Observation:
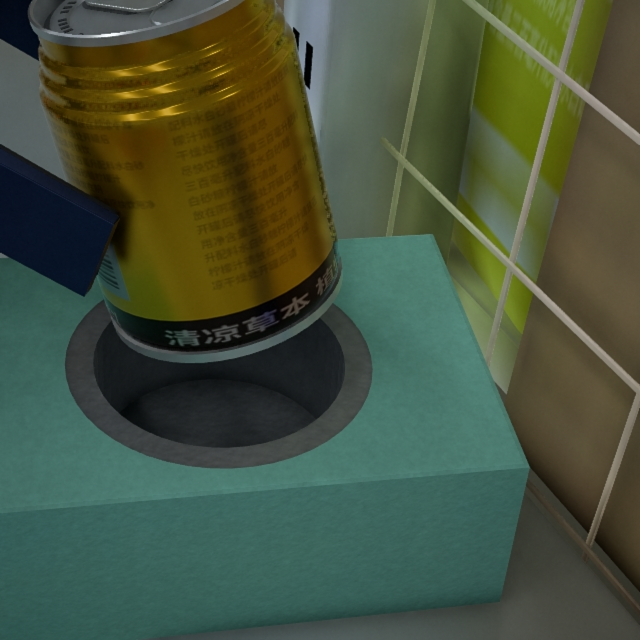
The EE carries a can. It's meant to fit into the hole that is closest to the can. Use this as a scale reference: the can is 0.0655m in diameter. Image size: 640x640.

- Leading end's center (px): (227, 292)
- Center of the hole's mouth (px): (220, 360)
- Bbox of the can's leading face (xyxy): [112, 229, 342, 362]
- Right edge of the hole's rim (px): (345, 364)
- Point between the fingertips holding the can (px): (159, 180)
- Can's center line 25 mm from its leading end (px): (207, 215)
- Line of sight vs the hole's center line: 49 degrees
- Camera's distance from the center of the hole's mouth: 41.5 cm
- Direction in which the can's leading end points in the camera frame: [0.19, 0.81, 0.55]
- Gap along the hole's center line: 16.9 mm
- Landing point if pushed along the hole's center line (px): (225, 339)

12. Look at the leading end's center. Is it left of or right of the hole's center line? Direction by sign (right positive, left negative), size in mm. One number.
+1.4

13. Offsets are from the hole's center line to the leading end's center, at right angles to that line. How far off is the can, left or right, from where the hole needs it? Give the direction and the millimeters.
1.4 mm right

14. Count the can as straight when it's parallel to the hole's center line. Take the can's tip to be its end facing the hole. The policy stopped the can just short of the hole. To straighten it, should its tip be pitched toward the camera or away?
Its tip should be pitched away from the camera.

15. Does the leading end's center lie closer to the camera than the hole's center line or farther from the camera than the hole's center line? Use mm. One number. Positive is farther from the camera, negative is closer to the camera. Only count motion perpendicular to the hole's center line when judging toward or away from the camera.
+9.2

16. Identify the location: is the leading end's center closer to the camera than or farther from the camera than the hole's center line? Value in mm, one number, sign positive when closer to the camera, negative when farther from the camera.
-9.2

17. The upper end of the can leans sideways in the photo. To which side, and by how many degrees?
Left, 15°

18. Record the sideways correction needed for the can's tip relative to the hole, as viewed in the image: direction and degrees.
Left, 15°
